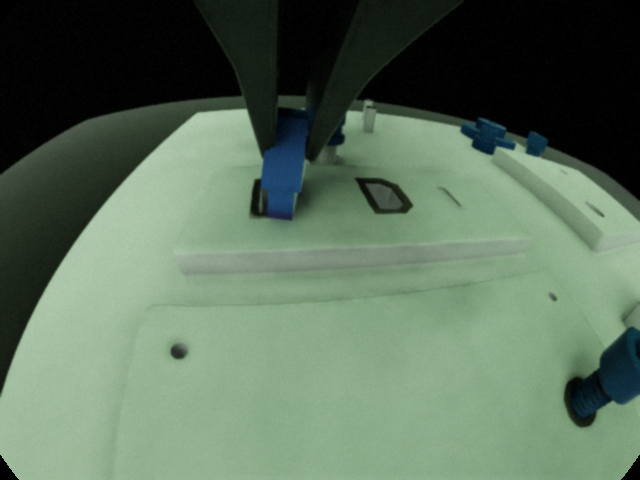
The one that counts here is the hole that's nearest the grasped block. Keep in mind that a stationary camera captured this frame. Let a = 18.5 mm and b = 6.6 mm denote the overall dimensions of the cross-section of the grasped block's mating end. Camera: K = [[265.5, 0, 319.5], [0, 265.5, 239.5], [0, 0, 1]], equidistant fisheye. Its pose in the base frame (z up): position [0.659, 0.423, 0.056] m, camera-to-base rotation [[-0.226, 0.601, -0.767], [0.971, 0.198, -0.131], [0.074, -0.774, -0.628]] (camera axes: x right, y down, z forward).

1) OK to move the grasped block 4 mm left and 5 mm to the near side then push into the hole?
No. That move goes the wrong way. Tilt the grasped block's back end 3.0° left and 2.6° to the far side, pivoting on its leading end. Twist it 10.8° counterclockwise, as seen from its back end. Shift the grasped block 4 mm left and 5 mm to the far side. Then slide it straight in.
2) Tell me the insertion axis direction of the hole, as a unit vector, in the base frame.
[0.00, 0.00, -1.00]
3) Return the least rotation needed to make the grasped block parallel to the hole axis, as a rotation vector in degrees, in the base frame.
[4, -1, 0]
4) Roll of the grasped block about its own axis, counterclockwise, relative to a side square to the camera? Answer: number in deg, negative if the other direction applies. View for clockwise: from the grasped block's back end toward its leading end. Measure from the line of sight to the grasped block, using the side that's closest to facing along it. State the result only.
-6.8
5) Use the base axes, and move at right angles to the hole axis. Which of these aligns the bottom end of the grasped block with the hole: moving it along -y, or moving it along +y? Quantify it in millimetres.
5 mm -y
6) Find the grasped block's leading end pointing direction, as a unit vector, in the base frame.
[-0.02, -0.07, -1.00]
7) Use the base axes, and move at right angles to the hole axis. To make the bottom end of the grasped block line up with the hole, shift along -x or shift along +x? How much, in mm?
3 mm -x
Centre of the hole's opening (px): (271, 195)
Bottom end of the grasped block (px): (284, 200)
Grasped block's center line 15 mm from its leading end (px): (288, 152)
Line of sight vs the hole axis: 60.4°
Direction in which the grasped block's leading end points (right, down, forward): [-0.13, 0.75, 0.65]
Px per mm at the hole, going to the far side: 1.6
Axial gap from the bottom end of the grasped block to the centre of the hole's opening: 1 mm
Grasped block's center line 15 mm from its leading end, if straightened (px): (285, 151)
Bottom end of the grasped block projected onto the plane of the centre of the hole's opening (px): (284, 203)
